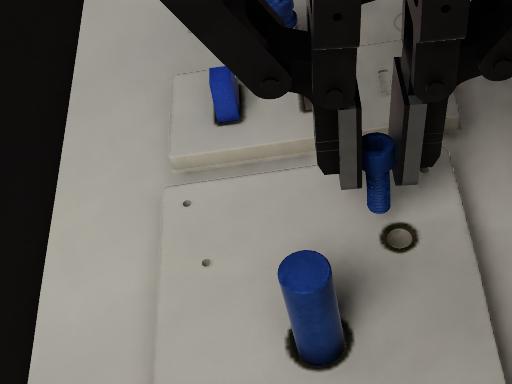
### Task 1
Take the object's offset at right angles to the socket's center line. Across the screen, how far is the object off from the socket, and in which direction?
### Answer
6.1 mm to the left

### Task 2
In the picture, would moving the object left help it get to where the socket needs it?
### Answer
No

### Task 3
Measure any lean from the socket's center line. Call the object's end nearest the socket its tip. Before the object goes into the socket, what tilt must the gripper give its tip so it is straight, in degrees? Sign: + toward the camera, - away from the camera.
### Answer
-7°

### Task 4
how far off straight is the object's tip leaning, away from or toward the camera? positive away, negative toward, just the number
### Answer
-7°

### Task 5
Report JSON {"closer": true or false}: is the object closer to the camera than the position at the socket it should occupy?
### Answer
{"closer": false}

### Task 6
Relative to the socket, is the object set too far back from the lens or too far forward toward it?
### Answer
Too far back from the lens, 3.4 mm.

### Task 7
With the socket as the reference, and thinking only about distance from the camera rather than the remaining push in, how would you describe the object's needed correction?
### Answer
Closer to the camera
